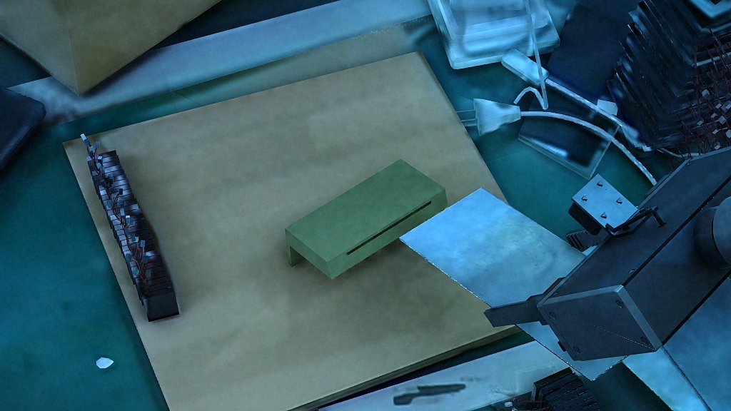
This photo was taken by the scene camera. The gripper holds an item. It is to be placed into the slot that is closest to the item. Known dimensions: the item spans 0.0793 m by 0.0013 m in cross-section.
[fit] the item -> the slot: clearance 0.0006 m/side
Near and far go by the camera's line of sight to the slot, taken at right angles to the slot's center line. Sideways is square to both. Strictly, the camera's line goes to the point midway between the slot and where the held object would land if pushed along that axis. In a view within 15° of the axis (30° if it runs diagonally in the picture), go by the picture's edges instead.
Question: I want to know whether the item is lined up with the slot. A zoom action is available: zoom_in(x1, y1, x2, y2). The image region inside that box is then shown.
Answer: zoom_in(300, 80, 580, 360)
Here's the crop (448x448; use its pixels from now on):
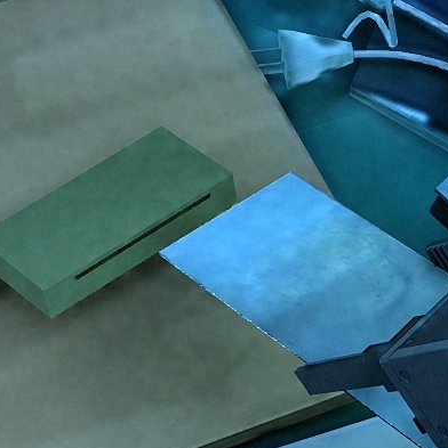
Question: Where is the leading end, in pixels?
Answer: (225, 212)
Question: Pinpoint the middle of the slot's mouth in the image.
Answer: (143, 236)
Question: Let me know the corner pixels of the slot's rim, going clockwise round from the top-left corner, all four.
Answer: (74, 276), (210, 192), (210, 196), (75, 280)
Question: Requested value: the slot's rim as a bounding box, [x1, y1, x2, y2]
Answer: [74, 192, 210, 280]
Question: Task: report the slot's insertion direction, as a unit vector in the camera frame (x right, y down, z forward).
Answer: [-0.58, -0.42, 0.69]
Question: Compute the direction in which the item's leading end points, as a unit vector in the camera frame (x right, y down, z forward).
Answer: [-0.58, -0.42, 0.70]
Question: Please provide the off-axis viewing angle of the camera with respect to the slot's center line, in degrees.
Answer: 47
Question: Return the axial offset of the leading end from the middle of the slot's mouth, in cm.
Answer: 2.73
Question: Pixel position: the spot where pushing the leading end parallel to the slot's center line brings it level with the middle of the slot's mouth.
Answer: (189, 187)
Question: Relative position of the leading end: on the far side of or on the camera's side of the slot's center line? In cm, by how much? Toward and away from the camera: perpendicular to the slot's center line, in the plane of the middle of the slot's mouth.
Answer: 0.64 cm to the far side
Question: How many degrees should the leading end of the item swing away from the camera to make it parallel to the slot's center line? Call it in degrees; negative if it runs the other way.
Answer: 0
